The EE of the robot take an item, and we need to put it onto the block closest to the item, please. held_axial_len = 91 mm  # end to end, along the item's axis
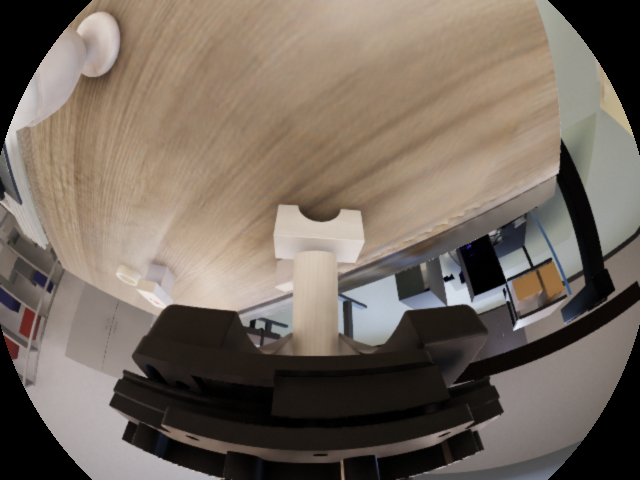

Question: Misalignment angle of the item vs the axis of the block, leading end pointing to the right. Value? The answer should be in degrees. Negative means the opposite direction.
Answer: -1

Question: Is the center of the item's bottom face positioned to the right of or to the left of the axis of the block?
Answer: Left

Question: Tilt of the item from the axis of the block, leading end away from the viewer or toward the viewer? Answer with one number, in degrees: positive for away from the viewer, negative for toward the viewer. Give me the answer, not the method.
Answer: -17
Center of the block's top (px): x=317, y=250
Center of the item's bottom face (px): x=315, y=256
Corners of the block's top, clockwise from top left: x=272, y=235, x=365, y=241, x=355, y=263, x=275, y=258
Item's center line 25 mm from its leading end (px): x=315, y=292
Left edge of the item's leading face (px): x=293, y=256
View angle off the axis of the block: 57 degrees
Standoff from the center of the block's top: 5.2 mm
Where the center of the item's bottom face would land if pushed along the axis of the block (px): x=315, y=250
